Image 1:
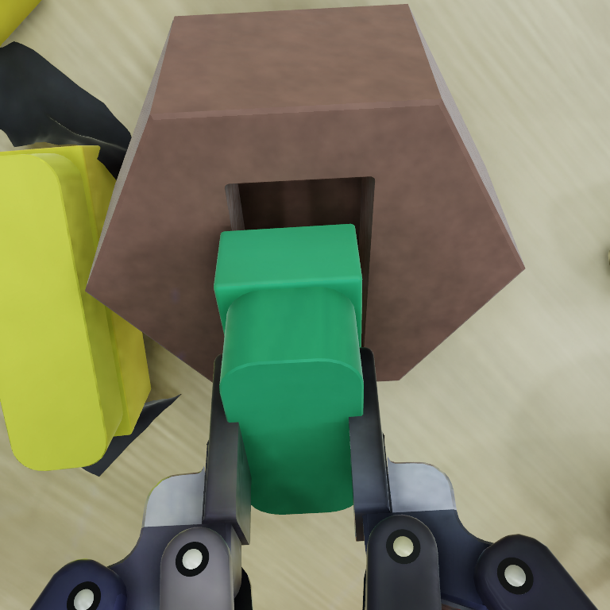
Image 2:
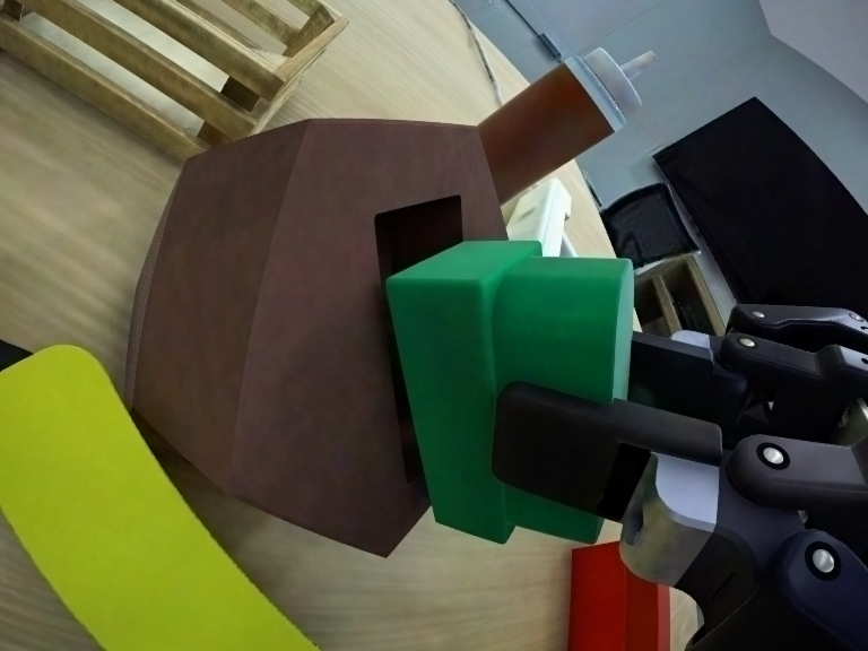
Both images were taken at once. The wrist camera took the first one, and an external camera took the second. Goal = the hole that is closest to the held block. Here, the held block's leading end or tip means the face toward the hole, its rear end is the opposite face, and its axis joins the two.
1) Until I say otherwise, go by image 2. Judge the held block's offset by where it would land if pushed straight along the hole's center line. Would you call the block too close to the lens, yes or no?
No
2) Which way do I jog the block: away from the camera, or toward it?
toward
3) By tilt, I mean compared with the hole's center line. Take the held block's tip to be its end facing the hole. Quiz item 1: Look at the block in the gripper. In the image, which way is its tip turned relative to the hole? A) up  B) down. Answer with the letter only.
B
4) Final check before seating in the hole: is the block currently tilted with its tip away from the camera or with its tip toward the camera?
It is tilted with its tip 3.2° away from the camera.
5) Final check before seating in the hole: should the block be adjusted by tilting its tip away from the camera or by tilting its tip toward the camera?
It should be adjusted by tilting its tip 3.2° toward the camera.
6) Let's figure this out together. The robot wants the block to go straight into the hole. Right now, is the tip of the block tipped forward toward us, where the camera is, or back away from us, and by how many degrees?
Back away from us, 3.2 degrees.
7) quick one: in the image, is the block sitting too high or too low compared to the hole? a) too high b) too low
b
